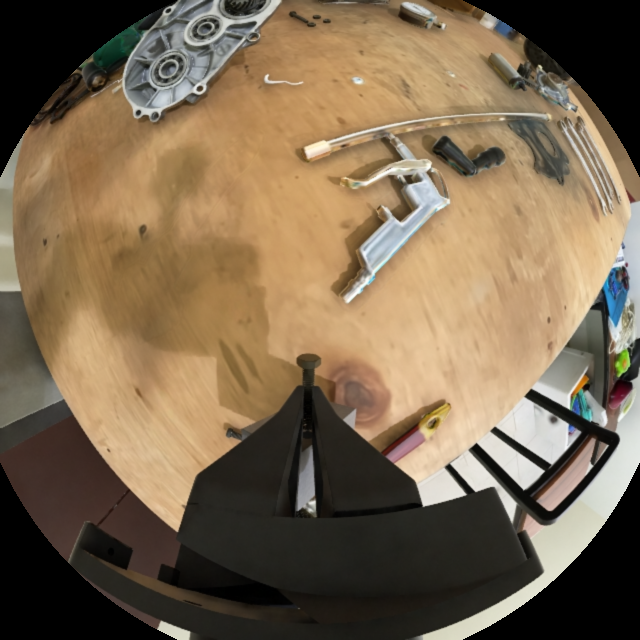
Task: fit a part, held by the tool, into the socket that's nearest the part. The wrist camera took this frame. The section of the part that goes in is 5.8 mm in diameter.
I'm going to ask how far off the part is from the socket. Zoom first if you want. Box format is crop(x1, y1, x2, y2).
crop(260, 360, 360, 460)
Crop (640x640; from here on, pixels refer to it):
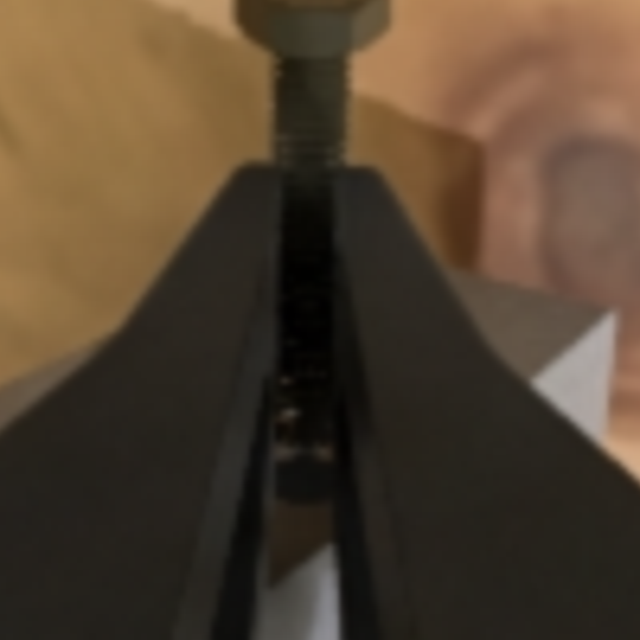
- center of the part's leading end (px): (304, 434)
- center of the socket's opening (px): (305, 479)
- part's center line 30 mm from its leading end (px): (310, 117)
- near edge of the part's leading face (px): (303, 456)
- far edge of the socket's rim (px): (305, 455)
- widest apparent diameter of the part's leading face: 72 px
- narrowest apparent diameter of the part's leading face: 43 px
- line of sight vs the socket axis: 58.5°
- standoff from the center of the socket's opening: 3.5 mm
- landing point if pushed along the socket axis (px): (303, 470)
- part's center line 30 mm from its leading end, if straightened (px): (314, 95)
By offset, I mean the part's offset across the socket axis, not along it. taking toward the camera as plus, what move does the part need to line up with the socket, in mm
+1.6 mm
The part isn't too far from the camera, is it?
Yes, it is.
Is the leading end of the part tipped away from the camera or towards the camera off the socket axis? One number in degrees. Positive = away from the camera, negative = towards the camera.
+8.6
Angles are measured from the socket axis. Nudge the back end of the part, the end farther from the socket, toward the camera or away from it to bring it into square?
Away from it
